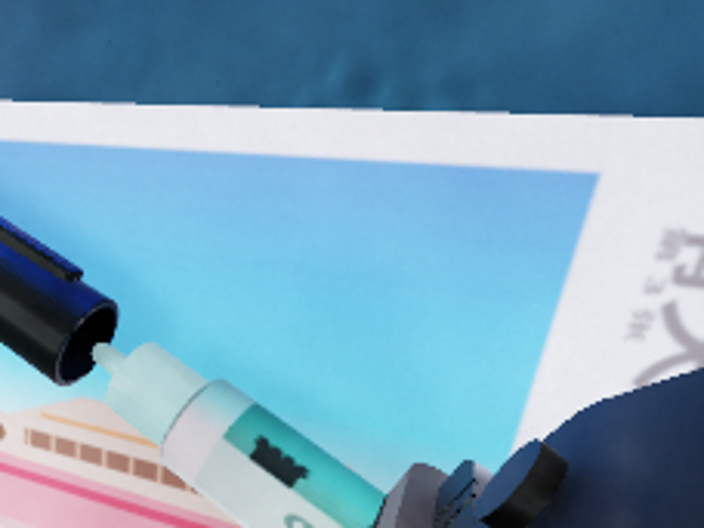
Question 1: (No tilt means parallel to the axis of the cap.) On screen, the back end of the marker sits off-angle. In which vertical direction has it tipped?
Down
